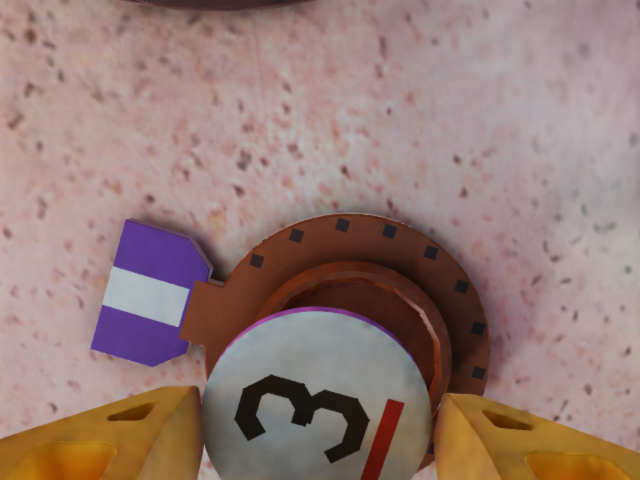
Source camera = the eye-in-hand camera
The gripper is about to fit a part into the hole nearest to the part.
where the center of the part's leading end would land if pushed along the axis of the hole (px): (315,356)

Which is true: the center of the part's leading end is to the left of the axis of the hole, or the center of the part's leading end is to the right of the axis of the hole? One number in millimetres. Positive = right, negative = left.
-8.0

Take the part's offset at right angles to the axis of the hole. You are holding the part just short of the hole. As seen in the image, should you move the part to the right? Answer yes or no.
Yes
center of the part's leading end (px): (316,413)

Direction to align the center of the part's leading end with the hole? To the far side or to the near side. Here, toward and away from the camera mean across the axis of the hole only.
far side

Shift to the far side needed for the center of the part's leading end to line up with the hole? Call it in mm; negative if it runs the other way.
3.7
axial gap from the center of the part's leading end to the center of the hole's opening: 30.6 mm
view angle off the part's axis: 28.0°

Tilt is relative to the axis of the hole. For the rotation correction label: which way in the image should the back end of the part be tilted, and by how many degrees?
Right, 1.6°

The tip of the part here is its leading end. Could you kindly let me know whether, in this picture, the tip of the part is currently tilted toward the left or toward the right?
The tip is tilted toward the right.

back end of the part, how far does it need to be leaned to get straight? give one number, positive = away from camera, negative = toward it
-3.4°

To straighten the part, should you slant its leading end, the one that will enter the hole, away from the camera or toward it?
away
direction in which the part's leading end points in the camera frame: [0.01, -0.18, 0.98]
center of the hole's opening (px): (350,367)
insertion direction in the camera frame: [-0.01, -0.12, 0.99]
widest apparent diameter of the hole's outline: 179 px
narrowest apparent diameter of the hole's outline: 171 px
